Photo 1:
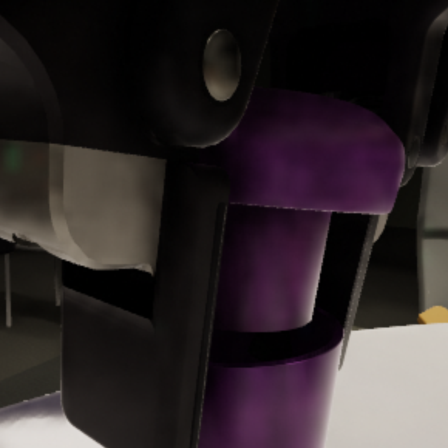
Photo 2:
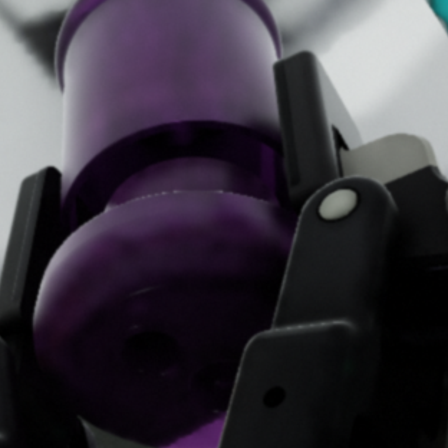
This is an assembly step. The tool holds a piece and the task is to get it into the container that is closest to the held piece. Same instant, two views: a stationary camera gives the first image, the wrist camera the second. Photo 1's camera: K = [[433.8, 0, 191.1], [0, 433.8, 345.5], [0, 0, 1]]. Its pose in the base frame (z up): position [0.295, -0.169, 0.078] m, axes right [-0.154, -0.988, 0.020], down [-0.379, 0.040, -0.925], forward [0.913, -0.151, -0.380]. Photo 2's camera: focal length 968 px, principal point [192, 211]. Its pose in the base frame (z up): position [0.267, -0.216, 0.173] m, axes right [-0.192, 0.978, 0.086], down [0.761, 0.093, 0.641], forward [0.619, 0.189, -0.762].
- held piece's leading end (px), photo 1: [226, 304]
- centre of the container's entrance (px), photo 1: [221, 317]
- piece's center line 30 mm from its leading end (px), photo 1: [249, 110]
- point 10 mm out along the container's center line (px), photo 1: [223, 262]
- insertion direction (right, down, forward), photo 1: [-0.02, 0.92, 0.38]
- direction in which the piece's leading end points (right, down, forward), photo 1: [-0.08, 0.93, 0.35]
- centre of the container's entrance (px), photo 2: [190, 227]
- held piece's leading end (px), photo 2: [193, 228]
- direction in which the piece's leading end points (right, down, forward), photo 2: [-0.02, -0.65, 0.76]
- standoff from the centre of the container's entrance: 3.1 mm
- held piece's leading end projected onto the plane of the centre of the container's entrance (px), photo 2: [191, 216]
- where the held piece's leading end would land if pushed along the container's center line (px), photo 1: [225, 321]

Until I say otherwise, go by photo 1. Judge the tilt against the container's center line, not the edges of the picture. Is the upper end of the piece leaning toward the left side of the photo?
No

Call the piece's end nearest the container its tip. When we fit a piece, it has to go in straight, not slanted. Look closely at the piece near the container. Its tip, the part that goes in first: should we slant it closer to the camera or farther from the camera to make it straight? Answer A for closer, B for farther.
B

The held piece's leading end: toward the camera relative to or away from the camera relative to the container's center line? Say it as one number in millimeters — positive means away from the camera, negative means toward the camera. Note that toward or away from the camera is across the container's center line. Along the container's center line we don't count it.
-2.1

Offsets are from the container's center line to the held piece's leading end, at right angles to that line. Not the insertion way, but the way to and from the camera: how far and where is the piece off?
2.1 mm too close to the camera
